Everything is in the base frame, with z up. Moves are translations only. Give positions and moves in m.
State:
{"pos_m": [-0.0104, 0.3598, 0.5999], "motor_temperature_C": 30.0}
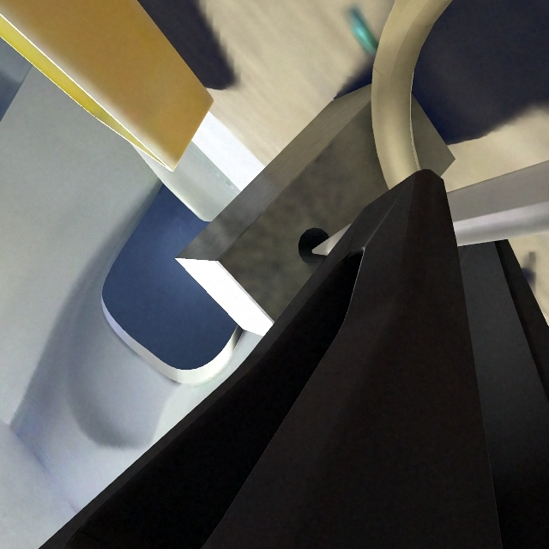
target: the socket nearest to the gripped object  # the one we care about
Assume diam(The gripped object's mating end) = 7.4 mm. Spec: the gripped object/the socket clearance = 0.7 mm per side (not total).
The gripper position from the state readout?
[-0.0104, 0.3598, 0.5999]

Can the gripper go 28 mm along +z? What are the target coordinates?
[-0.0104, 0.3598, 0.6279]
